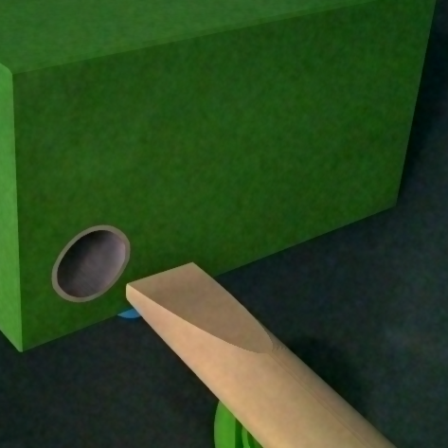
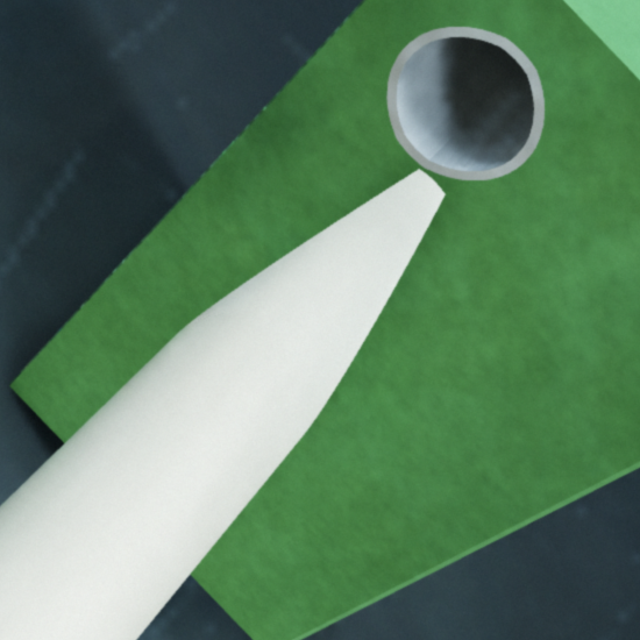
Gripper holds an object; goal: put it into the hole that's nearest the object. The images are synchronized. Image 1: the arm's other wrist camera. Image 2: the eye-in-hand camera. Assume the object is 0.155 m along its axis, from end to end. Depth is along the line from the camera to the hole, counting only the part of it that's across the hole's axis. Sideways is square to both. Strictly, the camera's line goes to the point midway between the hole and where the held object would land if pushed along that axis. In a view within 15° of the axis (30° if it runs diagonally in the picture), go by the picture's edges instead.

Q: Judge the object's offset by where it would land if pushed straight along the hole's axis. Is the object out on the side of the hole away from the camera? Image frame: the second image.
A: Yes

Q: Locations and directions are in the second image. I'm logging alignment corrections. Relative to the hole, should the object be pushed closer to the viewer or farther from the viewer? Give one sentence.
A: It should be pushed closer to the viewer.

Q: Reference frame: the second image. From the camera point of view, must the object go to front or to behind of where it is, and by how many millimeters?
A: To front, 5 mm

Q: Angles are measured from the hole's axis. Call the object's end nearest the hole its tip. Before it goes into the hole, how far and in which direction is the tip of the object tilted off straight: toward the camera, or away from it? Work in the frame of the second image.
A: 6° away from the camera

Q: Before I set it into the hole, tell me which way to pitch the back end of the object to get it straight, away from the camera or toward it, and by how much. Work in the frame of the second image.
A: Away from the camera by 6°
